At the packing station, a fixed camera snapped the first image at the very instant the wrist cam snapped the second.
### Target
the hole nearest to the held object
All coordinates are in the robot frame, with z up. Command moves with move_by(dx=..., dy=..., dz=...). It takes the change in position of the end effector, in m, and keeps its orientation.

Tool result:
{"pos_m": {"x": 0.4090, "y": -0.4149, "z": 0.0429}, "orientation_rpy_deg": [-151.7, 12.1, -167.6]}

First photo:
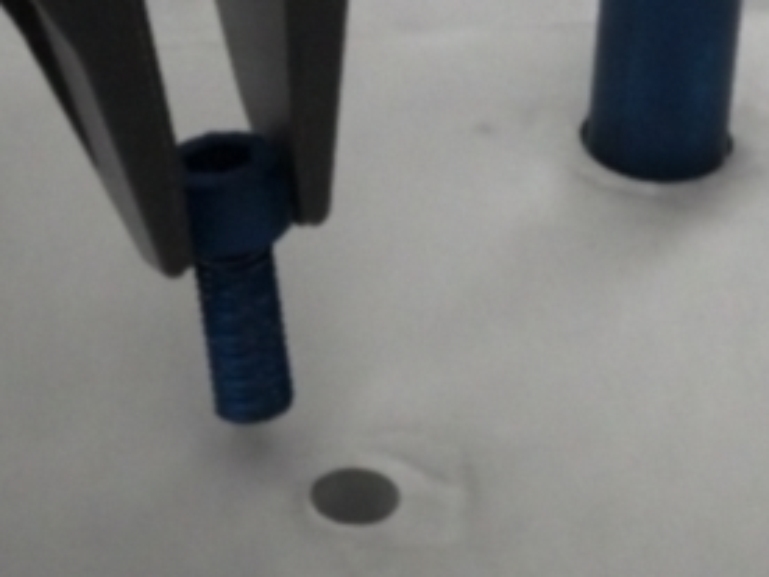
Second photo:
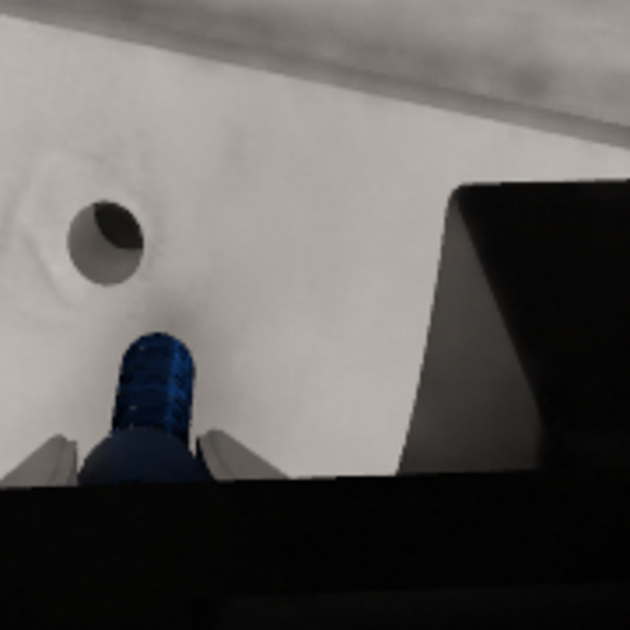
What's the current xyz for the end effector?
{"x": 0.4090, "y": -0.4149, "z": 0.0429}
